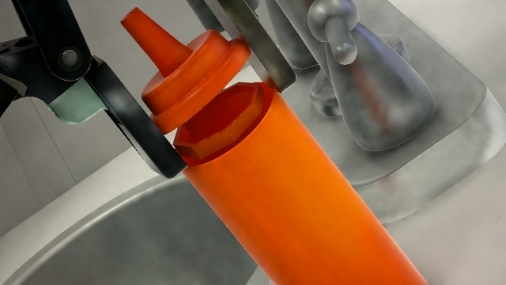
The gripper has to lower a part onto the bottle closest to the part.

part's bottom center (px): (205, 94)
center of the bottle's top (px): (215, 114)
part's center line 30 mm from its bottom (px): (134, 12)
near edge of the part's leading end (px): (210, 103)
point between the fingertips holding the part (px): (226, 126)
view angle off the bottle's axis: 69°
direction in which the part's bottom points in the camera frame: [0.65, 0.74, 0.19]
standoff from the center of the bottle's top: 7.9 mm
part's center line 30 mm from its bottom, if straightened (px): (145, 8)
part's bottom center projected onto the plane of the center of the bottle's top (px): (221, 115)
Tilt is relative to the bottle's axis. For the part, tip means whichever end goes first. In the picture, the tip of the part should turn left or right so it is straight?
left
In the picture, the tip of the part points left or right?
right
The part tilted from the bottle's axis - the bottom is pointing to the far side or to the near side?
near side
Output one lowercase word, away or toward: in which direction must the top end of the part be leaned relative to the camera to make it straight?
toward
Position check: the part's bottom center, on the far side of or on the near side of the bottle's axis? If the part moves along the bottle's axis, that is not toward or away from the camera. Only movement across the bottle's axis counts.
near side
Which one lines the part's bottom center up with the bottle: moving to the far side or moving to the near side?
far side
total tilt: 13°
